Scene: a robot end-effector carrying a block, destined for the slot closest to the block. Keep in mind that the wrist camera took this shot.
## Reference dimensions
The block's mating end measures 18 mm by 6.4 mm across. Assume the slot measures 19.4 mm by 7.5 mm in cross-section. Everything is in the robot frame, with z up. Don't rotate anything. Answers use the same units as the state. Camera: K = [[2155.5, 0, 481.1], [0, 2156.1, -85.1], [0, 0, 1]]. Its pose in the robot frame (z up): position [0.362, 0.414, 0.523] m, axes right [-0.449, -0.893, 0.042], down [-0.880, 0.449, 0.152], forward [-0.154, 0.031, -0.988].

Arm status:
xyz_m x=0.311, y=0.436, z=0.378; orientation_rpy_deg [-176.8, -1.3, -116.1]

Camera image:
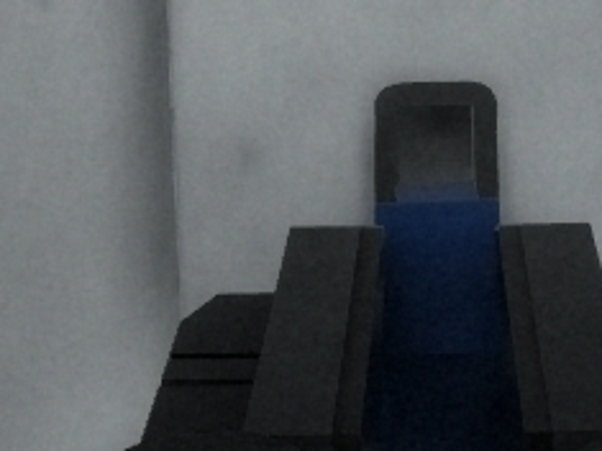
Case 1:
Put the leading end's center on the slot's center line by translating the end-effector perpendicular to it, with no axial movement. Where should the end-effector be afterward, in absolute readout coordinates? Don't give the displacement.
x=0.309, y=0.437, z=0.378

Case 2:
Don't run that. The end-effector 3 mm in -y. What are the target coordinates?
x=0.311, y=0.433, z=0.378

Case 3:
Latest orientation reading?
[-176.8, -1.3, -116.1]
